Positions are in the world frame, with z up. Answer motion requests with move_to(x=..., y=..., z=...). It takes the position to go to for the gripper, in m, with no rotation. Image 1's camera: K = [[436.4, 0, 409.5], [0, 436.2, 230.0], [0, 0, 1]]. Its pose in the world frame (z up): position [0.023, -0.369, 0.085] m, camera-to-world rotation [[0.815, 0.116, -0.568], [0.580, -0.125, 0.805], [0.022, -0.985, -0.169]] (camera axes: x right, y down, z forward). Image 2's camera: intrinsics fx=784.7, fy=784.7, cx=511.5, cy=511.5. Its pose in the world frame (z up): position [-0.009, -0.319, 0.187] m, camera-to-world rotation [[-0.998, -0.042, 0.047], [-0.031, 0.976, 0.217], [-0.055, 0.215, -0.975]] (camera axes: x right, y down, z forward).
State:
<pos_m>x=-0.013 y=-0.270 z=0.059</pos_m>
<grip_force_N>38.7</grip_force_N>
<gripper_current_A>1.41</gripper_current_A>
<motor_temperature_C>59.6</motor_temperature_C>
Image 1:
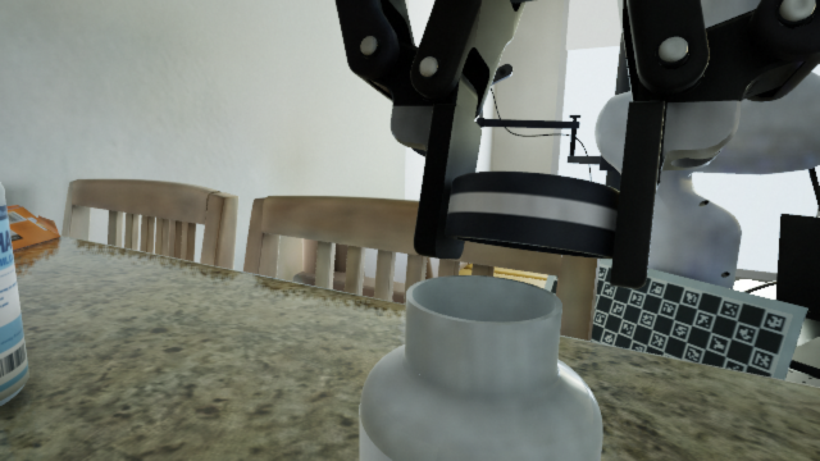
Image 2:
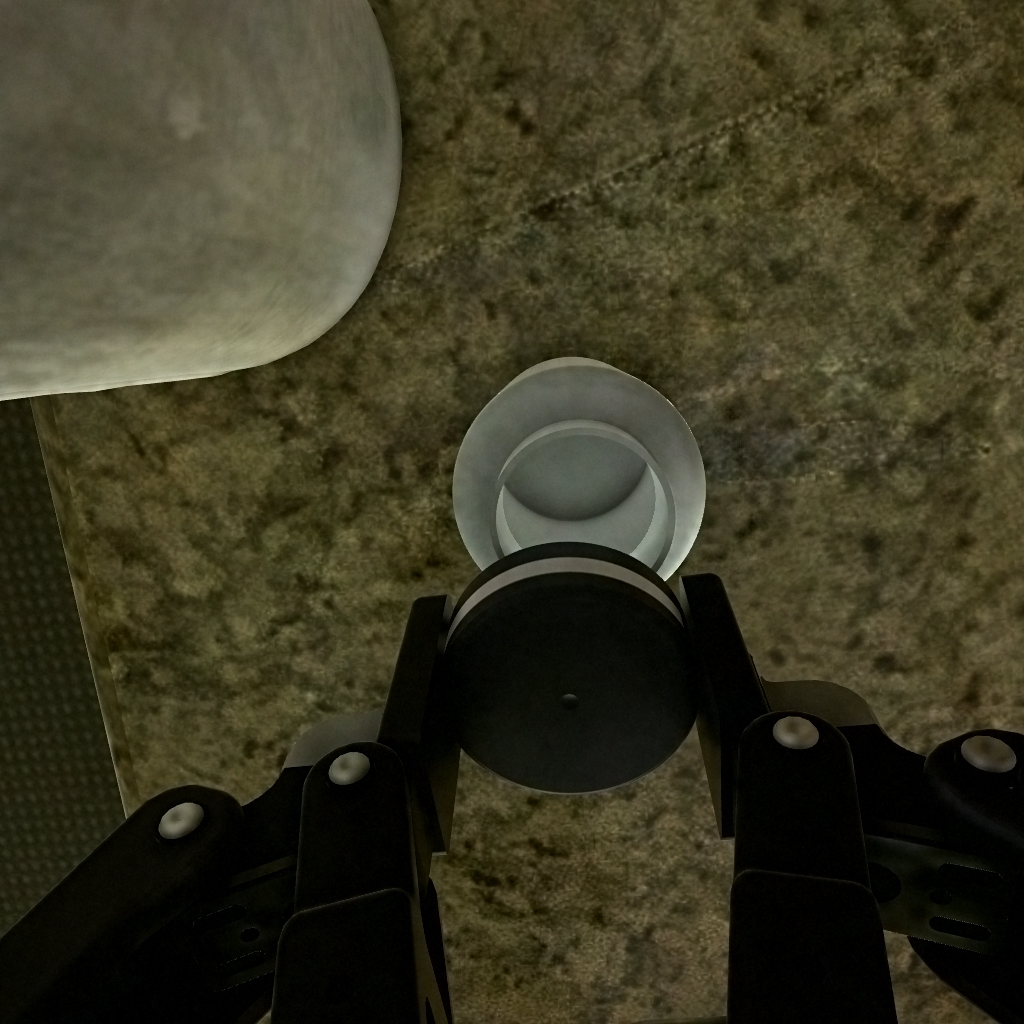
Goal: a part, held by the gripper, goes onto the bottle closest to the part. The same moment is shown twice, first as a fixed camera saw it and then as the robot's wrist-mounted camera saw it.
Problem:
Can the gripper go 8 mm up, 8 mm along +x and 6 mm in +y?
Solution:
move_to(x=-0.005, y=-0.264, z=0.067)
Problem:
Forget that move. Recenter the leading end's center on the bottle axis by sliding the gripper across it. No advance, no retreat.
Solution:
move_to(x=-0.015, y=-0.290, z=0.059)
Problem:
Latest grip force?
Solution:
38.7 N
